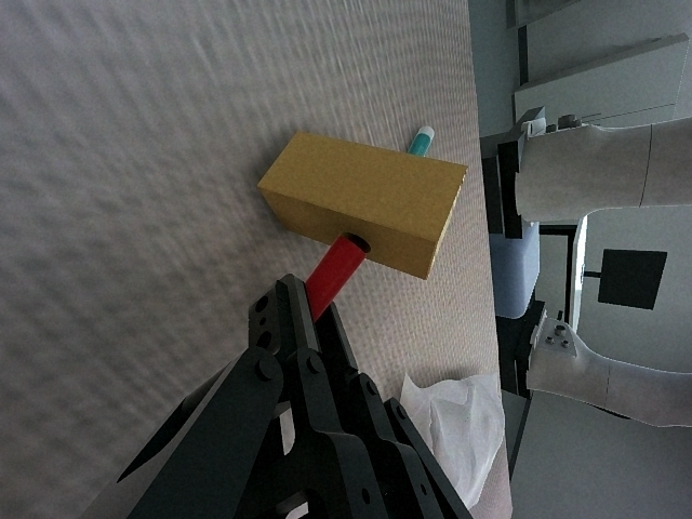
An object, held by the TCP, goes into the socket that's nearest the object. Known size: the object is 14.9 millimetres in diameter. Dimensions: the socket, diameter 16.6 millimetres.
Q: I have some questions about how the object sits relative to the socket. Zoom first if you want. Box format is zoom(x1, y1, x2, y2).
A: zoom(290, 180, 430, 320)
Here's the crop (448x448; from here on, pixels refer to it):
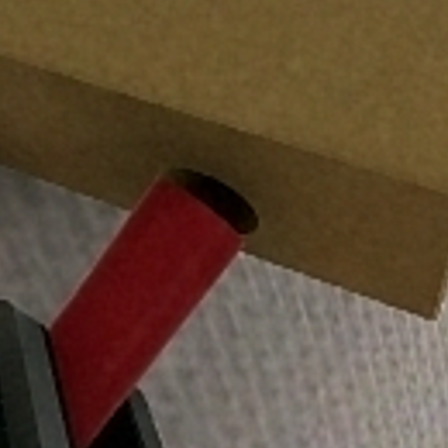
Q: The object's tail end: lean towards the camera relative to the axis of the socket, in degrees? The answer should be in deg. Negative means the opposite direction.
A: -14
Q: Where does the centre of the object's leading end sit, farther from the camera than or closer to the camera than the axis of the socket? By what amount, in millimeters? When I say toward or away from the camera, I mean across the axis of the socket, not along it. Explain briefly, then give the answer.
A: Leading end at x=199, y=212, socket at x=206, y=202
Gap along the axis ≈ 5.1 mm
Pushed straight in, it lands at x=215, y=182
Its miss has a component of 21.9 px closer to the camera
Scale that way ≈ 2.95 px/mm
Offset = 21.9 / 2.95 = 7.4 mm
Final answer: 7.4 mm closer
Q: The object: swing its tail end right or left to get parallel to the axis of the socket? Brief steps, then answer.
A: Leading end at x=199, y=212
30 mm back along its center line: x=66, y=391
If it were straight, that would be at x=96, y=408
The difference has a component of 36.0 px left
At about 7.79 px/mm, that's 36.0 / 7.79 = 4.6 mm
Its tail end leans asin(4.6 / 30) = 9° that way, so its leading end points right
Final answer: Right
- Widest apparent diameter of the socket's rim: 113 px
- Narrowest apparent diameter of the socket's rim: 46 px
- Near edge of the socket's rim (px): x=218, y=180
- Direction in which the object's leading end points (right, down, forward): [0.59, -0.80, 0.11]
